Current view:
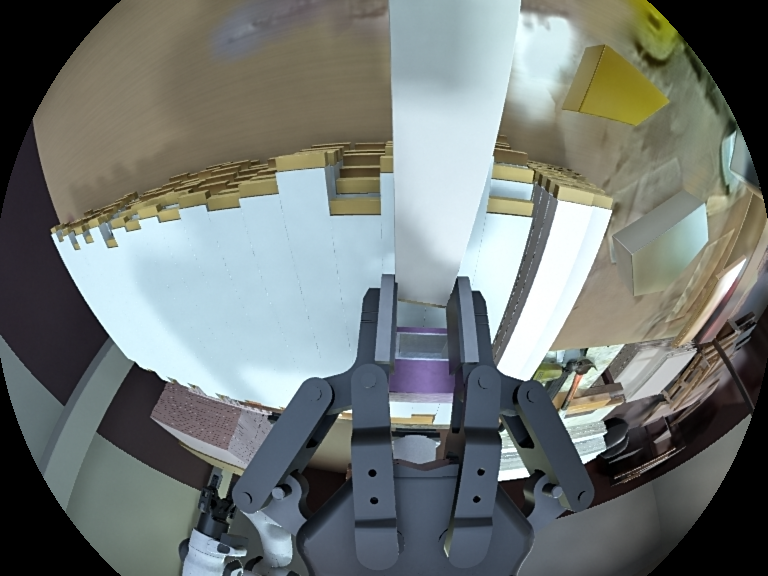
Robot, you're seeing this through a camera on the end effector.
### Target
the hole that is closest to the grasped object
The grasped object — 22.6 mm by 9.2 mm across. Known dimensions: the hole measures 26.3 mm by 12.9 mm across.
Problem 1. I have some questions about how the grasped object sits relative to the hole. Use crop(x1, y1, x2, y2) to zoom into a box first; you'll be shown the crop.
crop(280, 150, 540, 410)
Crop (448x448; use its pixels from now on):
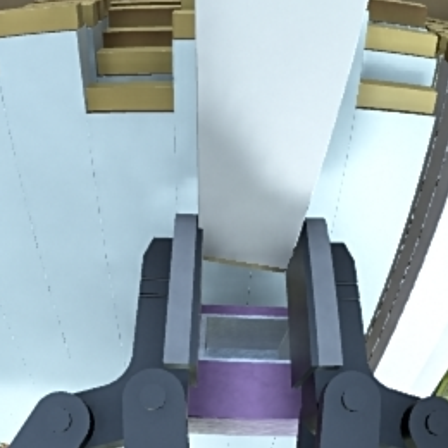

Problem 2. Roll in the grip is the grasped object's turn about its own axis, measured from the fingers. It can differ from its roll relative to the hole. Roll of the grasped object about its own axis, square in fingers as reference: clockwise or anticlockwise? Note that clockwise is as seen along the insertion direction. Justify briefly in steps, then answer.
Across its leading end, its midline runs from [201, 252] to [284, 265]
Square in the fingers, that would run from [200, 258] to [285, 260]
So it's rolled about 9° clockwise
Answer: Clockwise

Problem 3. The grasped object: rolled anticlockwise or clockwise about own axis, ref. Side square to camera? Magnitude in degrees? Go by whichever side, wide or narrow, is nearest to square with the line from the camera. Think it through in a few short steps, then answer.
Across its leading end, its midline runs from [201, 252] to [284, 265]
Square to the camera, that would run from [201, 252] to [284, 266]
So it's rolled about 0°
Answer: 0°

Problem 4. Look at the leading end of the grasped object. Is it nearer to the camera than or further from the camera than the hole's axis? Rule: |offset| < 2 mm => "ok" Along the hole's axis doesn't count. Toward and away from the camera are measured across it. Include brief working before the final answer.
Leading end at [243, 259], hole at [250, 338]
Gap along the axis ≈ 21.9 mm
Pushed straight in, it lands at [237, 293]
Its miss has a component of 41.9 px further from the camera
Scale that way ≈ 3.08 px/mm
Offset = 41.9 / 3.08 = 13.6 mm
Answer: Further

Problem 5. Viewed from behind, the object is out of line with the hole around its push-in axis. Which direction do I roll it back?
Counterclockwise

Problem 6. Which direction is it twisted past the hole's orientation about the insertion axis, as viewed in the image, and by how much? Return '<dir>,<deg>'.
clockwise,8
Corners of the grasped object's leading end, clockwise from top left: [203, 244], [285, 257], [284, 273], [199, 260]
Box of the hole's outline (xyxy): [204, 316, 294, 360]
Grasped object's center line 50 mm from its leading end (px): [264, 123]
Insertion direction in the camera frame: [0.05, 0.52, 0.86]
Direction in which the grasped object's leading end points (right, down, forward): [0.04, 0.52, 0.85]
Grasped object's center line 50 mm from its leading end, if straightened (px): [262, 123]
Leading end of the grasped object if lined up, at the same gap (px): [258, 310]
